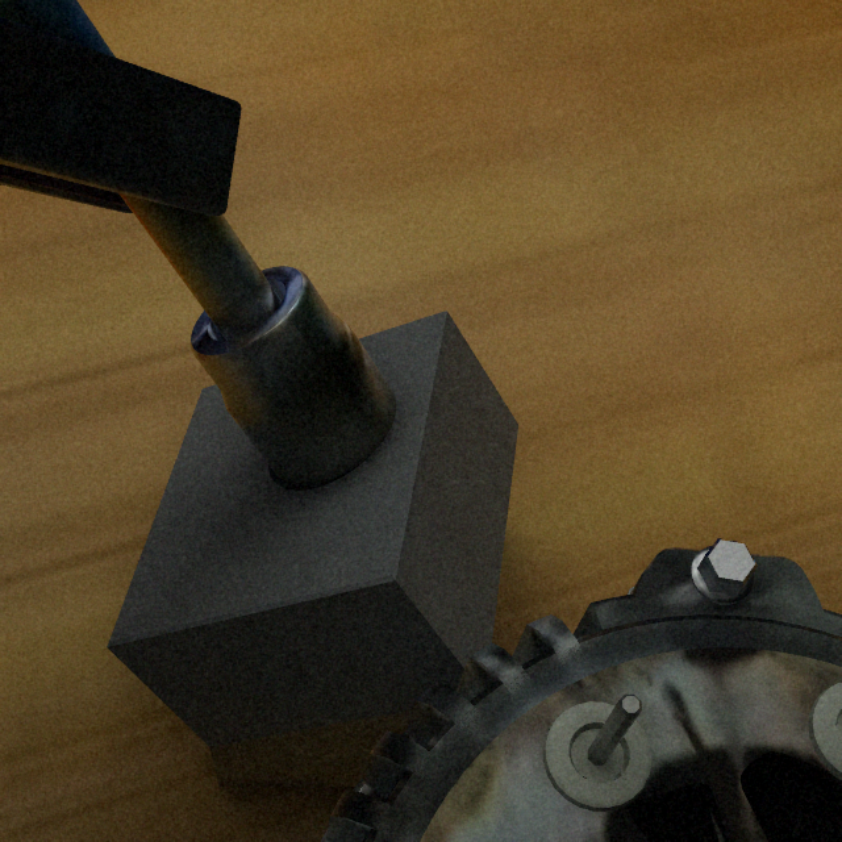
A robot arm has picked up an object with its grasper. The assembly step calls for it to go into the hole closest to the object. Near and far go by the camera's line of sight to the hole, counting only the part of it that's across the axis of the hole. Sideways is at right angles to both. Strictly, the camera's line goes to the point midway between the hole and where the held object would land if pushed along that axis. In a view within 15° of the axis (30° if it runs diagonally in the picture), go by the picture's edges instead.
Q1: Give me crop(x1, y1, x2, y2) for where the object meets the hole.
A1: crop(0, 90, 470, 560)
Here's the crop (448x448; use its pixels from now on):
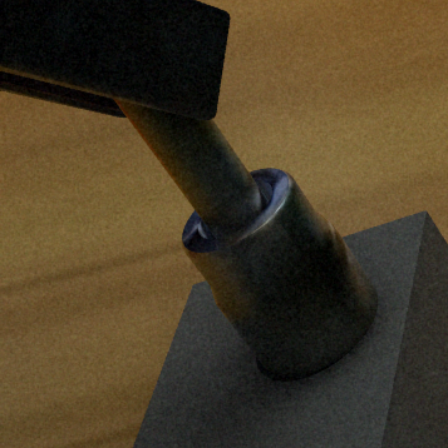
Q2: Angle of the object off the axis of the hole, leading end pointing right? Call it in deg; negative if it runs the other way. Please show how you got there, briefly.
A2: Leading end at [319, 327]
50 mm back along its center line: [198, 158]
If it were straight, that would be at [196, 161]
The difference has a component of 3.8 px right
At about 4.94 px/mm, that's 3.8 / 4.94 = 0.8 mm
Its back end leans asin(0.8 / 50) = 1° that way, so its leading end points left
=> -1
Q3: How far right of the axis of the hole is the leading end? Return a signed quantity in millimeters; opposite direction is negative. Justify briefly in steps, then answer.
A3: Leading end at [319, 327], hole at [315, 328]
Gap along the axis ≈ 0.6 mm
Pushed straight in, it lands at [321, 328]
Its miss has a component of 4.0 px right
Scale that way ≈ 4.44 px/mm
Offset = 4.0 / 4.44 = 0.9 mm
=> +0.9
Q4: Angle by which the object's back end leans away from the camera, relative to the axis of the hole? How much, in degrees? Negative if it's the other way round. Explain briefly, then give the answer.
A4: Leading end at [319, 327]
50 mm back along its center line: [198, 158]
If it were straight, that would be at [196, 161]
The difference has a component of 1.1 px away from the camera
At about 2.07 px/mm, that's 1.1 / 2.07 = 0.5 mm
Its back end leans asin(0.5 / 50) = 1° that way, so its leading end points toward the camera
=> +1
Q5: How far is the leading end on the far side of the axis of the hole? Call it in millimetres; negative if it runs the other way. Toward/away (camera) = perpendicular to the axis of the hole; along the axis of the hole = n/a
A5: -1.6
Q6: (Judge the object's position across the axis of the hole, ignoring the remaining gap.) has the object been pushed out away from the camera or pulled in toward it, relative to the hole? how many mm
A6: pulled in toward the camera, 1.6 mm
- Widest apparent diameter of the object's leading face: 136 px
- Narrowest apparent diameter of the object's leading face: 73 px
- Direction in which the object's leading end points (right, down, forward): [0.46, 0.69, 0.56]
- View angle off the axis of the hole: 57 deg
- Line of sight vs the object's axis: 57 deg
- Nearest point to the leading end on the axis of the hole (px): [314, 326]
